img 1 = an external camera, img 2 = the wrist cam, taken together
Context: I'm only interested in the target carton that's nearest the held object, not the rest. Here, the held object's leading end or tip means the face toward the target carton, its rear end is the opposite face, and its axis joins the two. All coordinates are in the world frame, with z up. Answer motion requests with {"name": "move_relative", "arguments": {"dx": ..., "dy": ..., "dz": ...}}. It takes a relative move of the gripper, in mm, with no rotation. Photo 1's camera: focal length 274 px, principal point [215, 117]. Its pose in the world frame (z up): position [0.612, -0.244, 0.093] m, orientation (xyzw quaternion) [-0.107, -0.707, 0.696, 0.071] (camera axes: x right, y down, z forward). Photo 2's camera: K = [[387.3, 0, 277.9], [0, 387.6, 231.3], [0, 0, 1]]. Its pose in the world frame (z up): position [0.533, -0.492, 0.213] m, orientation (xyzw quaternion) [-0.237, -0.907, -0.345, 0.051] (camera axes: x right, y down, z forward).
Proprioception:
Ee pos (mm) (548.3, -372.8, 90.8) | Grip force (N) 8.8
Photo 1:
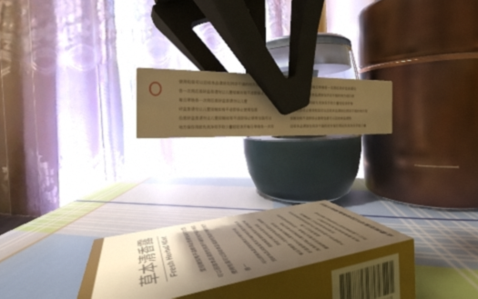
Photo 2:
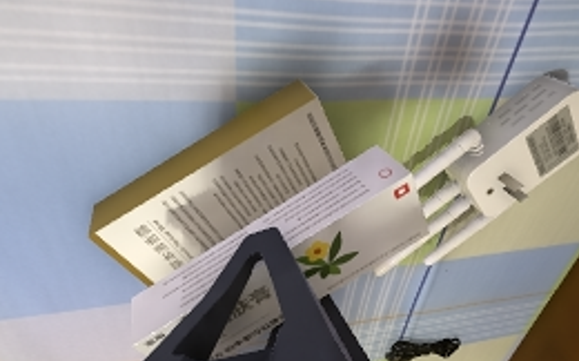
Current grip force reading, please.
8.8 N
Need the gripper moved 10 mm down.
{"name": "move_relative", "arguments": {"dx": 0.0, "dy": 0.0, "dz": -10.0}}
